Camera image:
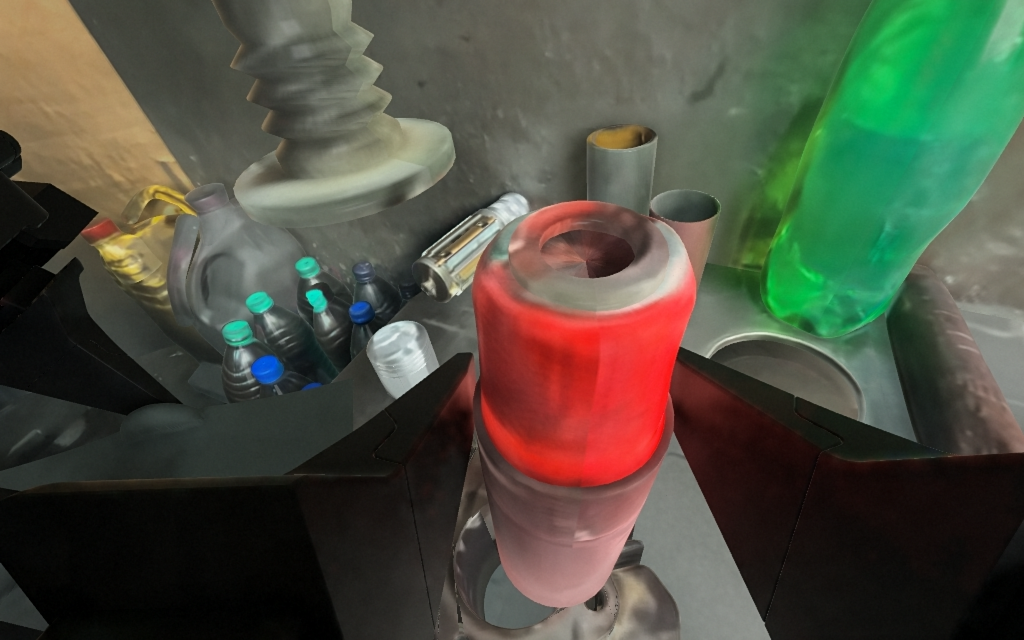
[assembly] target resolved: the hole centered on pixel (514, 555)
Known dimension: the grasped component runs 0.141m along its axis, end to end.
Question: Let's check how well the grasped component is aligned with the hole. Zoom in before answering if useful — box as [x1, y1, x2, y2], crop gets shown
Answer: [220, 60, 800, 640]
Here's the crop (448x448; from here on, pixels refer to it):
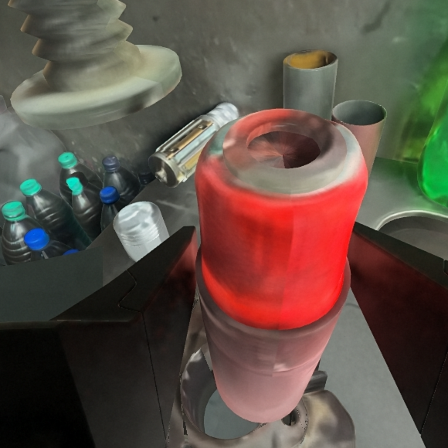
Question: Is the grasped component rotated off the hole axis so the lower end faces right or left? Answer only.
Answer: Left
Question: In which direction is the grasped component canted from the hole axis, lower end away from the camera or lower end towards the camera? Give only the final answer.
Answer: Away
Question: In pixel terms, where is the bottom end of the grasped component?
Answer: (259, 369)
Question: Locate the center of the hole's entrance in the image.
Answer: (227, 382)
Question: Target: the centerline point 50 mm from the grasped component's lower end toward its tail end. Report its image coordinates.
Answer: (264, 326)
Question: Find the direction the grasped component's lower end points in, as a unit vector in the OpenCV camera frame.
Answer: [0.03, 0.71, 0.71]
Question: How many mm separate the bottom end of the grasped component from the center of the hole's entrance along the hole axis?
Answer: 4.2 mm
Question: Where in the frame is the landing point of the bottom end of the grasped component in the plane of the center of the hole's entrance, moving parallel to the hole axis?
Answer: (259, 372)
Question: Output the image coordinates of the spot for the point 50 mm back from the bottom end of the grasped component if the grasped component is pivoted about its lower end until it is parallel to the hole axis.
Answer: (253, 325)
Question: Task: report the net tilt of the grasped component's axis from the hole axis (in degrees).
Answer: 4.9°
